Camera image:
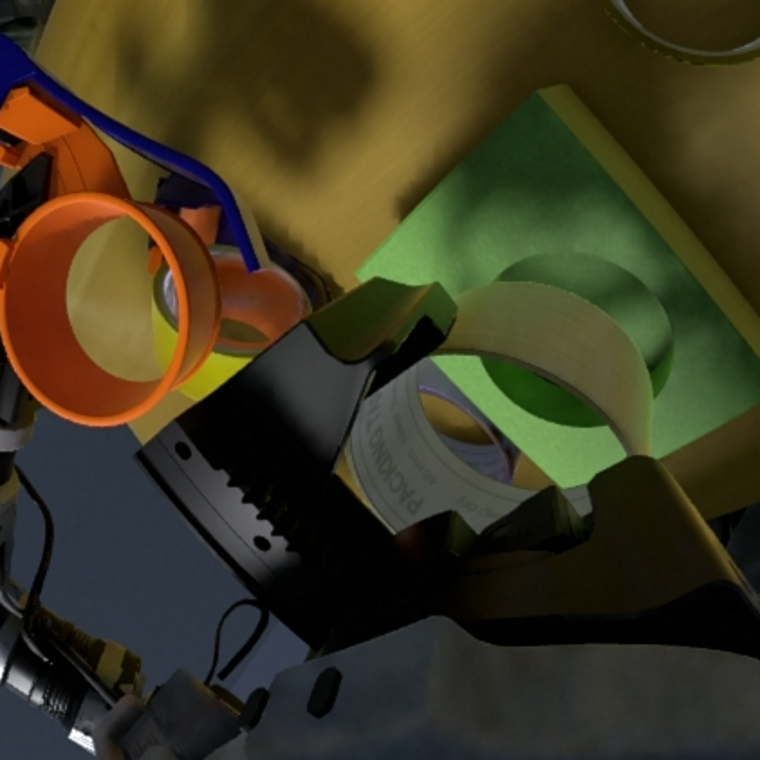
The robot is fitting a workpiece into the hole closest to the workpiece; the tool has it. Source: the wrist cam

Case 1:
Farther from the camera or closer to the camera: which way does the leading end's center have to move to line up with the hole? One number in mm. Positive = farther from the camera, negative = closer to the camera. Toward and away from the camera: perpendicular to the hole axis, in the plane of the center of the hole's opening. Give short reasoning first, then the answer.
Leading end at (526, 399), hole at (570, 347)
Gap along the axis ≈ 47.6 mm
Pushed straight in, it lands at (559, 329)
Its miss has a component of 12.2 px closer to the camera
Scale that way ≈ 2.13 px/mm
Offset = 12.2 / 2.13 = 5.7 mm
Answer: 5.7
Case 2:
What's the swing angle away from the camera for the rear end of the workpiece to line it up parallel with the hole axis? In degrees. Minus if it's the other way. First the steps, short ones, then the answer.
If it were straight, the workpiece would be seen about 40° from end-on
It's seen about 34° from end-on
Its rear end leans 40 - 34 = 6° closer to the camera, so its leading end points farther from the camera
Answer: 6
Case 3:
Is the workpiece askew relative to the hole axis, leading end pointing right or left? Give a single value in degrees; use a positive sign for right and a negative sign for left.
-1
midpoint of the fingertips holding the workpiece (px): (519, 434)
